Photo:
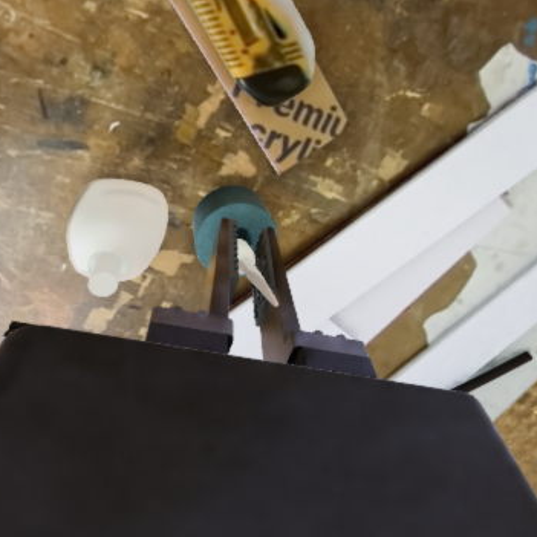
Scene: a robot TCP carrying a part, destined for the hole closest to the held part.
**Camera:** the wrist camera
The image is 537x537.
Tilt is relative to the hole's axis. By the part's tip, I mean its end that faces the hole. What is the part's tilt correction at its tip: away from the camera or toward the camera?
The tip needs 20° toward the camera.
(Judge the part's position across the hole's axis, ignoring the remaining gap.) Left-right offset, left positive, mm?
2.1 mm
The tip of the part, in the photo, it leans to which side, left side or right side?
left
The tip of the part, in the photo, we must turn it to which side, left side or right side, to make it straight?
right
